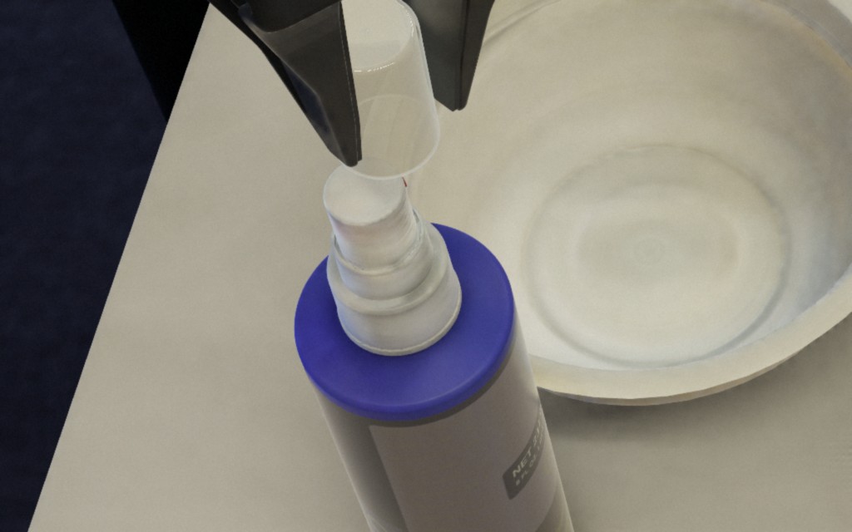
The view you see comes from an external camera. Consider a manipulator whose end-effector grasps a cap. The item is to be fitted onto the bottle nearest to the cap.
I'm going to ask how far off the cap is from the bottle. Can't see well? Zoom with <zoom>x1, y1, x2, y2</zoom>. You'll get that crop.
<zoom>260, 0, 570, 310</zoom>
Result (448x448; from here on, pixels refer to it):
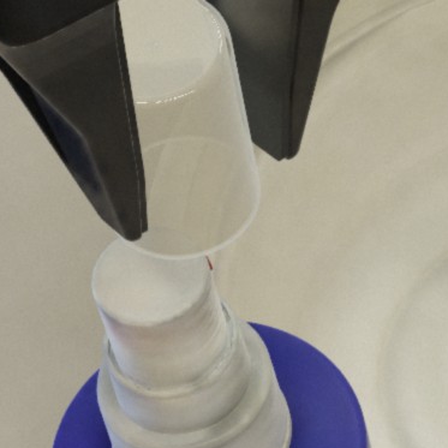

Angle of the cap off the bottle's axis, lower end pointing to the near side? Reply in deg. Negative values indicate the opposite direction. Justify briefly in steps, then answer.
Lower end at (183, 197)
30 mm back along its center line: (154, 62)
If it were straight, that would be at (144, 70)
The difference has a component of 4.4 px to the far side
At about 5.76 px/mm, that's 4.4 / 5.76 = 0.8 mm
Its back end leans asin(0.8 / 30) = 2° that way, so its lower end points to the near side
So: +2

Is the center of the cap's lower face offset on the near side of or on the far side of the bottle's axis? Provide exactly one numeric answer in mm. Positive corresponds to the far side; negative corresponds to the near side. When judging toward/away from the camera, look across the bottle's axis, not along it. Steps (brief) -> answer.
Lower end at (183, 197), bottle at (149, 273)
Gap along the axis ≈ 12.6 mm
Pushed straight on, it lands at (198, 247)
Its miss has a component of 9.5 px to the far side
Scale that way ≈ 5.58 px/mm
Offset = 9.5 / 5.58 = 1.7 mm
So: +1.7

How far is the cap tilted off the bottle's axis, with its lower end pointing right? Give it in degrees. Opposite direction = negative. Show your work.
Lower end at (183, 197)
30 mm back along its center line: (154, 62)
If it were straight, that would be at (144, 70)
The difference has a component of 12.3 px right
At about 7.38 px/mm, that's 12.3 / 7.38 = 1.7 mm
Its back end leans asin(1.7 / 30) = 3° that way, so its lower end points left
So: -3
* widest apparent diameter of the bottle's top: 120 px
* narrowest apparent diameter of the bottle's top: 97 px
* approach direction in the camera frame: [0.16, 0.53, 0.83]
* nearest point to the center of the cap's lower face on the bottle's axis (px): (132, 223)
